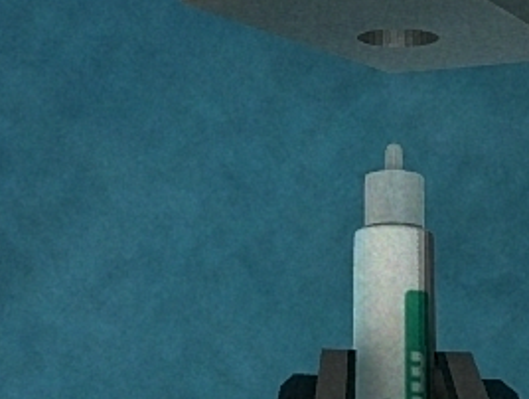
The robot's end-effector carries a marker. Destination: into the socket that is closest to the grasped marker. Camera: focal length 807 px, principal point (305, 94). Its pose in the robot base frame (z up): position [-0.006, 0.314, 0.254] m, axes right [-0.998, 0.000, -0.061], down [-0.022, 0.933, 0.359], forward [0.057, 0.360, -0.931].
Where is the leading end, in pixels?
(393, 143)
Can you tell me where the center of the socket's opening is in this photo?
(398, 38)
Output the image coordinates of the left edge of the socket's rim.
(357, 38)
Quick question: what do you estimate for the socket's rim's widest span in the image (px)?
82 px
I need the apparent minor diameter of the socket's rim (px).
18 px
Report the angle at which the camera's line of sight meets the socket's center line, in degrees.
77 degrees
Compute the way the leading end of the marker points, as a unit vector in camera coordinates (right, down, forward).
[0.03, -0.94, 0.35]
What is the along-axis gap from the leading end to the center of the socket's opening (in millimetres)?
21.9 mm
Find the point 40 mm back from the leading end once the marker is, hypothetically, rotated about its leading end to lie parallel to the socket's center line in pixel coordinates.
(391, 337)
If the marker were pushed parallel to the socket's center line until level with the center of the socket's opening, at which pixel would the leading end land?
(395, 43)
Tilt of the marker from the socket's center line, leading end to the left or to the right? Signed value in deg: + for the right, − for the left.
-1
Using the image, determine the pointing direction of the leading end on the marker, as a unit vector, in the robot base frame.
[0.01, -0.75, -0.66]
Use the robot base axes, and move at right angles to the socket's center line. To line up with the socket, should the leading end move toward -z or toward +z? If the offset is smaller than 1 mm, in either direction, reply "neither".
+z
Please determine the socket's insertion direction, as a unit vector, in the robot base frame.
[0.00, -0.87, -0.50]
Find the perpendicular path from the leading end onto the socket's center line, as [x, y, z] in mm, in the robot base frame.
[-0.3, -2.3, 4.1]
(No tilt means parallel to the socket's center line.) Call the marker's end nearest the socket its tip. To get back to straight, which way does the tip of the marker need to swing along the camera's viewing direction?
Toward the camera
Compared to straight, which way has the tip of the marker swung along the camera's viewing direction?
Away from the camera
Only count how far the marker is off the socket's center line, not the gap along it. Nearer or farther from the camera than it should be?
farther
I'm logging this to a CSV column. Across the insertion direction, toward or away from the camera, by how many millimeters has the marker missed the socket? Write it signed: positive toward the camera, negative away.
-4.7
